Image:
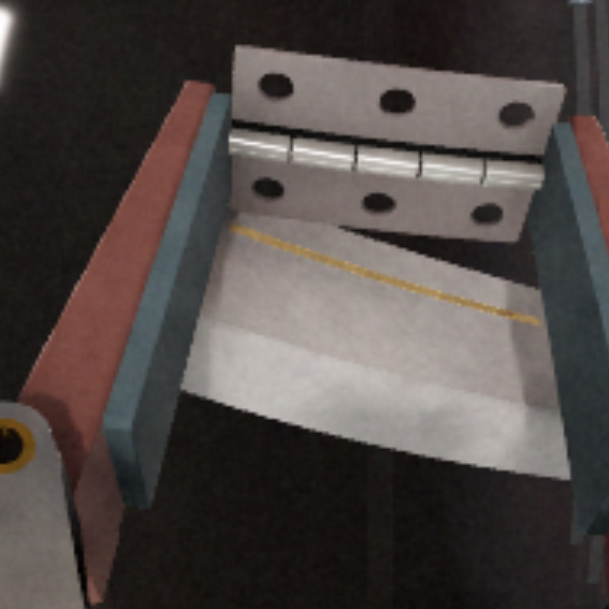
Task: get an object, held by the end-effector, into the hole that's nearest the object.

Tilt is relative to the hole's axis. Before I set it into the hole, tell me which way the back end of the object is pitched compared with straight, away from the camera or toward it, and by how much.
Toward the camera by 16°
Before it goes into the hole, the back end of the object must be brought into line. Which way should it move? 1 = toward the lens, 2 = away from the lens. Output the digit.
2
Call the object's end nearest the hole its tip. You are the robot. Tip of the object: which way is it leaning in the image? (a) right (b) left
a
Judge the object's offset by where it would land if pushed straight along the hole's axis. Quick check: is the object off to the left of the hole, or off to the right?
It's off to the left.
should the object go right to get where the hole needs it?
yes
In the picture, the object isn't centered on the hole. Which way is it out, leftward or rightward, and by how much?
Leftward, 7.7 mm
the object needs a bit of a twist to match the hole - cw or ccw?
ccw
